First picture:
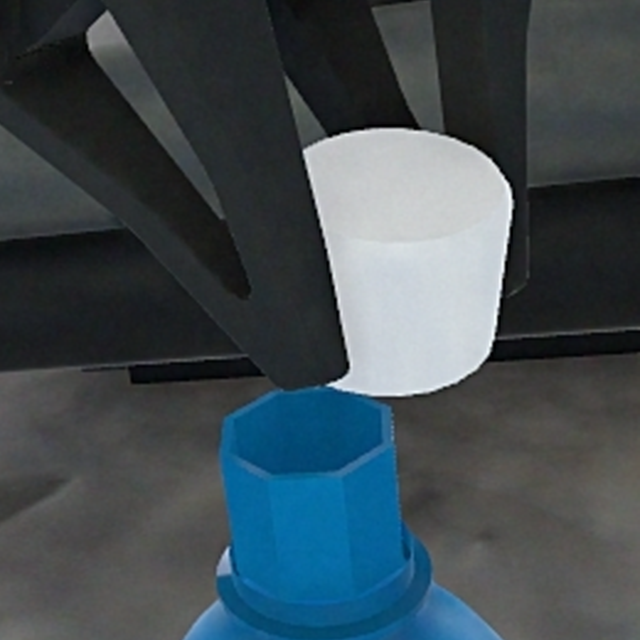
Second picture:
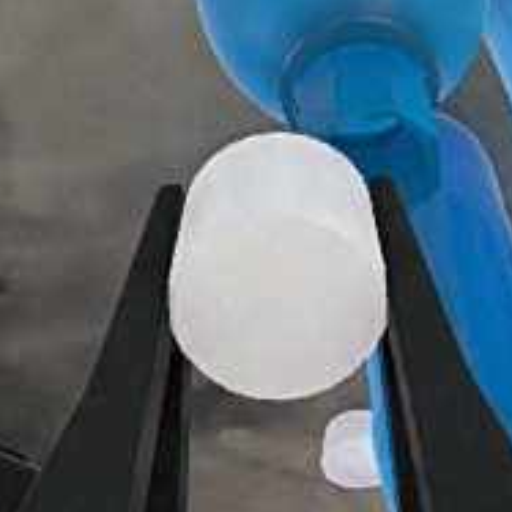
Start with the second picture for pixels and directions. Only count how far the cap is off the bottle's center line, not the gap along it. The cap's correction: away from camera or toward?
Toward the camera.
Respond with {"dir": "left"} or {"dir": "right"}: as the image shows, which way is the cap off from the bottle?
{"dir": "left"}
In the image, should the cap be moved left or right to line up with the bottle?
Right
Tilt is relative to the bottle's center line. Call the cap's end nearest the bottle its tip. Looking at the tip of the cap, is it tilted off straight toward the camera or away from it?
Away
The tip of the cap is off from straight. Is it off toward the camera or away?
away
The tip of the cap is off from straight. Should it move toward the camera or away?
toward
